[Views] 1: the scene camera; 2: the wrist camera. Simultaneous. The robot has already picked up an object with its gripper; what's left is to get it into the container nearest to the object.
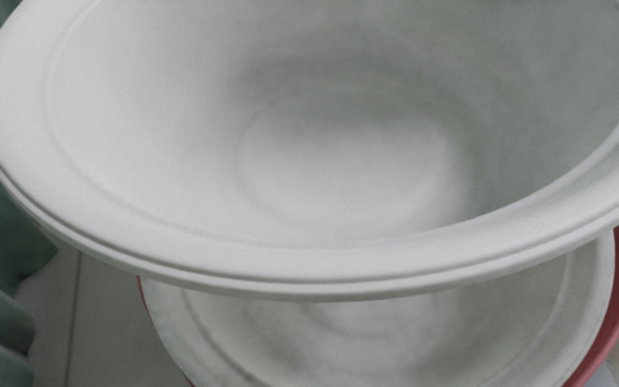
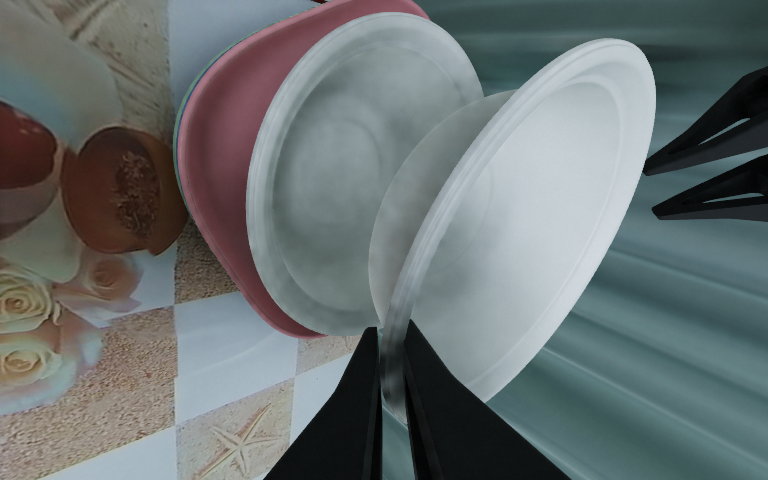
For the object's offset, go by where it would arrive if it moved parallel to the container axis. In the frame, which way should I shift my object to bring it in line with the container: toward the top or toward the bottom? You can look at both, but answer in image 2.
top
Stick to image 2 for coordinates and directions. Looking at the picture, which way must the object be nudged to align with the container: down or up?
Up
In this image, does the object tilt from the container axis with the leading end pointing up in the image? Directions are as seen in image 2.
yes
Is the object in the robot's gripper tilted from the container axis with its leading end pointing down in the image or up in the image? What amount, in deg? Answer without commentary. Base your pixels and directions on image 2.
up, 8.0°
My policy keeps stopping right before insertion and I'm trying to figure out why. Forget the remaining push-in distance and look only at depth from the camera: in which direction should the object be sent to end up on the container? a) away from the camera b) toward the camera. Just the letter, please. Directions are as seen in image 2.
b
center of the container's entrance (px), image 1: [364, 199]
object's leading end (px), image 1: [341, 149]
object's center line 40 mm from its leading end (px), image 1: [332, 8]
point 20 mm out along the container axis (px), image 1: [363, 158]
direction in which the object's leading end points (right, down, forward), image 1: [0.09, 0.67, 0.74]
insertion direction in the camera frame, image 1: [0.09, 0.56, 0.83]
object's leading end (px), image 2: [446, 213]
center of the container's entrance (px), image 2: [401, 194]
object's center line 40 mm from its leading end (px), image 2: [532, 260]
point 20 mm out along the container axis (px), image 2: [436, 206]
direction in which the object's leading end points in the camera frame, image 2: [-0.64, -0.45, 0.63]
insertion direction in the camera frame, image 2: [-0.68, -0.32, 0.66]
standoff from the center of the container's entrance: 21.7 mm
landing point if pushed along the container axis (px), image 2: [408, 200]
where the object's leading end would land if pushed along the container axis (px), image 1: [344, 195]
